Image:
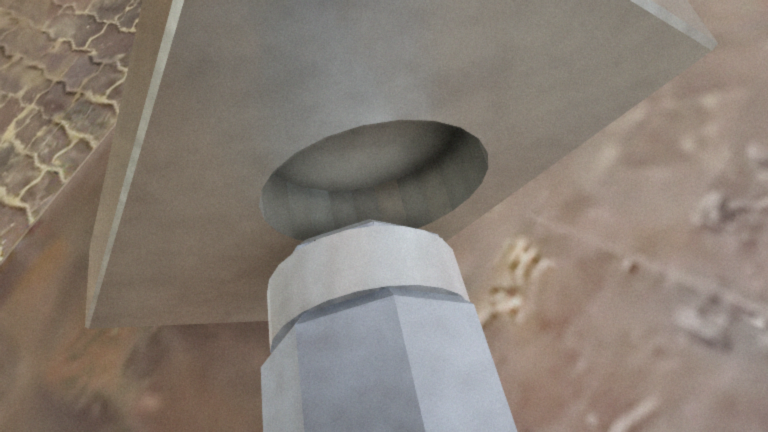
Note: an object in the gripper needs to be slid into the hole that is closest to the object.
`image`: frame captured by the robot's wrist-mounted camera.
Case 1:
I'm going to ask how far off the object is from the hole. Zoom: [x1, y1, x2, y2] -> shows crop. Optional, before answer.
[90, 2, 520, 432]
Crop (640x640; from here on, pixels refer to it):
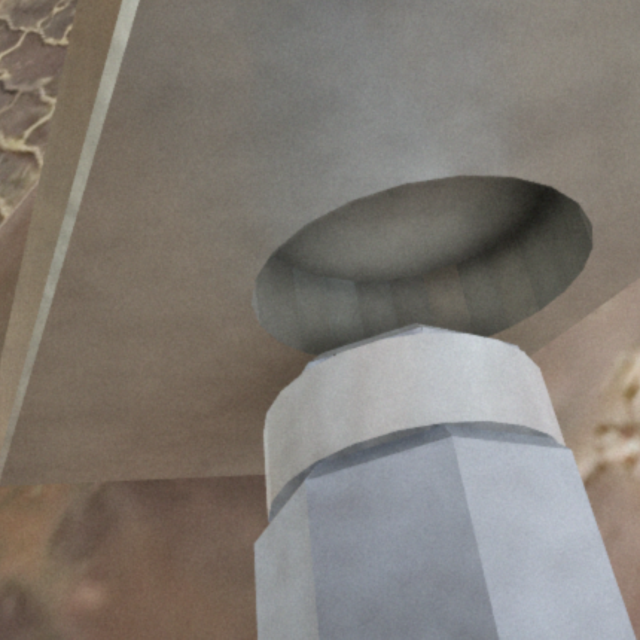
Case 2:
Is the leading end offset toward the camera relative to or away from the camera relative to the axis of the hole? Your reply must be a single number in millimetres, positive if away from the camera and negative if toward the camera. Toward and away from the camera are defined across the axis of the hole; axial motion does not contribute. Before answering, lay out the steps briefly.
Leading end at (403, 394), hole at (427, 285)
Gap along the axis ≈ 6.3 mm
Pushed straight in, it lands at (392, 341)
Its miss has a component of 46.2 px away from the camera
Scale that way ≈ 4.4 px/mm
Offset = 46.2 / 4.4 = 10.5 mm
So: 10.5
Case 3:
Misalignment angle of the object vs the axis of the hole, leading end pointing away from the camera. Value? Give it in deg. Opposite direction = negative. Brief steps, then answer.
If it were straight, the object would be seen about 69° from end-on
It's seen about 58° from end-on
Its rear end leans 69 - 58 = 11° toward the camera, so its leading end points away from the camera
So: 11
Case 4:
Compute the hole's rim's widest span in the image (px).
350
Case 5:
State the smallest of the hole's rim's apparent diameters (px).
172
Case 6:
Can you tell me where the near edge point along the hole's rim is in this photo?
(410, 182)
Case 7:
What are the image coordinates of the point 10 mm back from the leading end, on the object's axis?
(420, 481)
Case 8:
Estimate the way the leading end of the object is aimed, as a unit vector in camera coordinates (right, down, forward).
[-0.19, -0.78, 0.60]
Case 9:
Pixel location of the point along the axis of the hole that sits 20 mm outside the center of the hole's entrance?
(476, 490)
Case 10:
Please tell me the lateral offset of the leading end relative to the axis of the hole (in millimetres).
11.5
